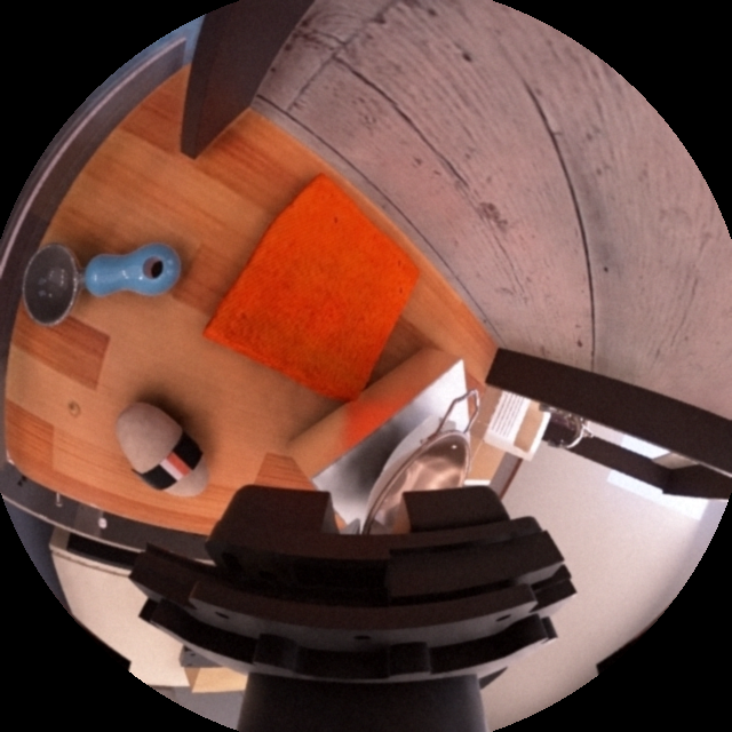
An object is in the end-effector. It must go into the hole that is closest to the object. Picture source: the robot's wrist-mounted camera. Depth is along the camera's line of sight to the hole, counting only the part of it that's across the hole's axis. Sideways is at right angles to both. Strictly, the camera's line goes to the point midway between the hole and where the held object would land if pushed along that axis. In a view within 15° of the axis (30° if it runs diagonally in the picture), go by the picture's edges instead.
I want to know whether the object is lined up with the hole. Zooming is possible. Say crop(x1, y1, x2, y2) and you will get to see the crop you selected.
crop(200, 390, 520, 710)
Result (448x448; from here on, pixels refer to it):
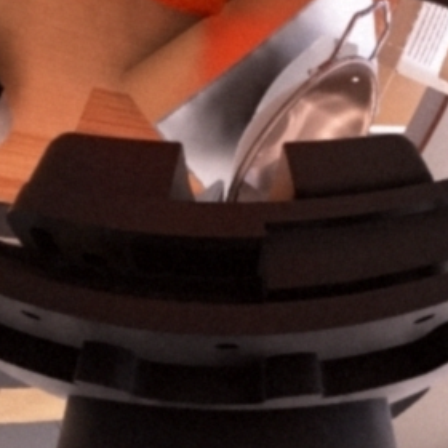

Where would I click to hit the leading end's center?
[270, 130]

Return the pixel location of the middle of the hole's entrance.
[308, 110]

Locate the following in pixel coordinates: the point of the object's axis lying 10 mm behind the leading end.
[284, 140]

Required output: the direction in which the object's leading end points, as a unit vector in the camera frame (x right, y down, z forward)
[-0.63, -0.21, 0.75]

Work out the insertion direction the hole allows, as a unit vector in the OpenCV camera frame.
[-0.58, -0.24, 0.78]

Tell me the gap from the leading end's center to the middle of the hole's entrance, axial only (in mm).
3.8 mm

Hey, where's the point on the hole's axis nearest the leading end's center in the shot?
[313, 113]

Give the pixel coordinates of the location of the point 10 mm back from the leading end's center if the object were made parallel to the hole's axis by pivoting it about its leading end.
[283, 141]

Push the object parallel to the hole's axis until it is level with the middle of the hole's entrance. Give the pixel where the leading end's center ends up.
[265, 126]

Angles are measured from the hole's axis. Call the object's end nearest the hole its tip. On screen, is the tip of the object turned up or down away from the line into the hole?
down

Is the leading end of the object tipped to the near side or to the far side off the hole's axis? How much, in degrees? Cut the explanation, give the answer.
near side, 1°

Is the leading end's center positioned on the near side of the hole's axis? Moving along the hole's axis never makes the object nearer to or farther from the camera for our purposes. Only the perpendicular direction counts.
yes
